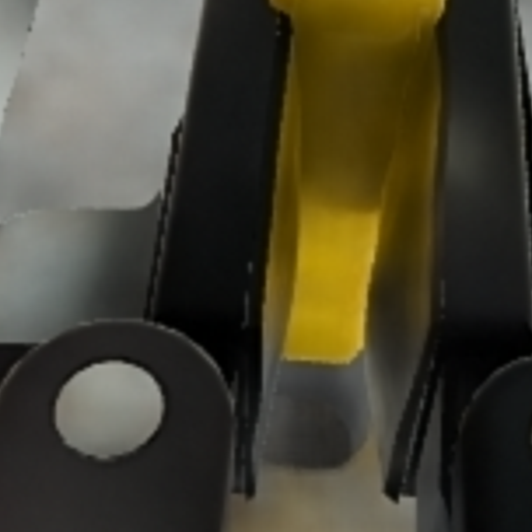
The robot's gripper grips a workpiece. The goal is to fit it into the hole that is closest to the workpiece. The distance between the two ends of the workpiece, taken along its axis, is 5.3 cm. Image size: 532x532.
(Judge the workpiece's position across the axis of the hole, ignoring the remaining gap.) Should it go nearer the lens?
Yes
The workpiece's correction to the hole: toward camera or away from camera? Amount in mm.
Toward camera, 6 mm.
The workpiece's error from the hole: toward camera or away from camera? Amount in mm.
Away from camera, 6 mm.
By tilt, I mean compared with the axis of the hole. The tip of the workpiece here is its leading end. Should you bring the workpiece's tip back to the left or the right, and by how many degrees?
The left, 2°
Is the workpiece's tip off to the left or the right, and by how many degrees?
The right, 2°
